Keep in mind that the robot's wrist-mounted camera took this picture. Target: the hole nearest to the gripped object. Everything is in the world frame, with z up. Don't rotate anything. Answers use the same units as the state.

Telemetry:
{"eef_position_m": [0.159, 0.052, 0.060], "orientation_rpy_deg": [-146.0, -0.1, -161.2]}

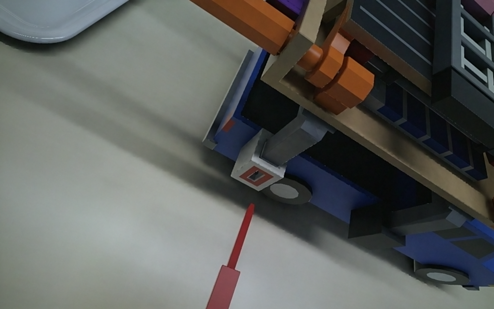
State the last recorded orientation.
[-146.0, -0.1, -161.2]

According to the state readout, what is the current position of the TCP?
[0.159, 0.052, 0.060]
